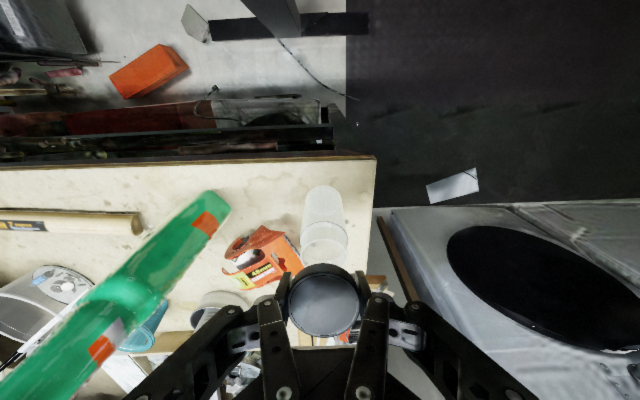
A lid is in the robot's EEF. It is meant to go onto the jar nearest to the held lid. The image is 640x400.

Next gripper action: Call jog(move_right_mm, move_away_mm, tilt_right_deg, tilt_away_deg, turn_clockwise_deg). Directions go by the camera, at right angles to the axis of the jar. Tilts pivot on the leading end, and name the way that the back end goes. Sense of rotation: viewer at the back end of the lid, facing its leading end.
jog(0.4, -5.2, 0, 18, 0)
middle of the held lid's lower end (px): (323, 295)
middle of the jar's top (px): (323, 257)
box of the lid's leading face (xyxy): [288, 262, 358, 325]
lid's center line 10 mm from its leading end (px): (323, 304)
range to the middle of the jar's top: 19.1 cm
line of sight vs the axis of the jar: 43 deg
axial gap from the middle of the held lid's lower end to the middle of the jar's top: 33.2 mm
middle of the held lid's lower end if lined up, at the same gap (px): (324, 290)
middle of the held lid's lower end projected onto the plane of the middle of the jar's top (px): (323, 262)
